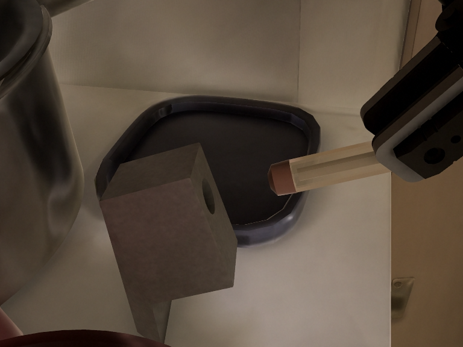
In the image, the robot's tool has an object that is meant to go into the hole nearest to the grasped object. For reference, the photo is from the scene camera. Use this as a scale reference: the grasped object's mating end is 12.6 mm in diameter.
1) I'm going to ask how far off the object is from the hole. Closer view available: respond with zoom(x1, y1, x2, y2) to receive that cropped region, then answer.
zoom(170, 77, 440, 347)
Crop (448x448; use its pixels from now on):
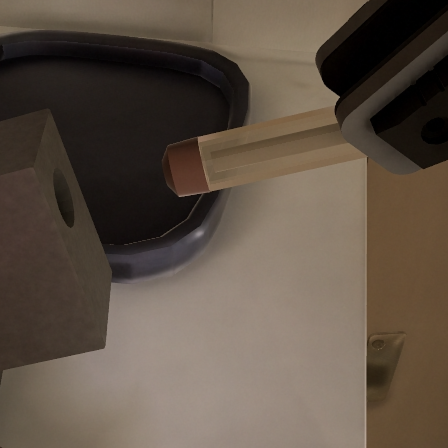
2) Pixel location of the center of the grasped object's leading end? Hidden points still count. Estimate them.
[165, 172]
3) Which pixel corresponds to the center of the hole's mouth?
[64, 197]
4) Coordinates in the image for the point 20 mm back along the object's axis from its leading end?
[252, 153]
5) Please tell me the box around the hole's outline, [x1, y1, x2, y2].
[53, 167, 74, 227]
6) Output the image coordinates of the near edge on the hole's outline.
[56, 199]
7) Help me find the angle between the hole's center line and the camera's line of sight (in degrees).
75
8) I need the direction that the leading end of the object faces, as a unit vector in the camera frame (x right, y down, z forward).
[-0.96, 0.22, 0.17]
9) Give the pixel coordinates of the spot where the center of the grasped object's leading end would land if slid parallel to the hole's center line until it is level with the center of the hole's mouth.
[60, 199]
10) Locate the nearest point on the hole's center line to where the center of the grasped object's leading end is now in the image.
[166, 171]
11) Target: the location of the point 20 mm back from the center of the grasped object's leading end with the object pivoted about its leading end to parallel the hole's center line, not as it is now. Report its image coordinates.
[252, 150]
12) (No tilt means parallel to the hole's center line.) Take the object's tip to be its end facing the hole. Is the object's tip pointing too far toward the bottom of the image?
No
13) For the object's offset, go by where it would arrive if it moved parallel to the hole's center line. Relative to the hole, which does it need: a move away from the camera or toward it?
away
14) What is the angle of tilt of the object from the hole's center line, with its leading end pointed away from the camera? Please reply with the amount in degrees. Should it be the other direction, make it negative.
-1
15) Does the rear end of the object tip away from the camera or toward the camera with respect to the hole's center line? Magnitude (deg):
1 deg away
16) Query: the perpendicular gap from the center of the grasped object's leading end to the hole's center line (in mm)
3.2
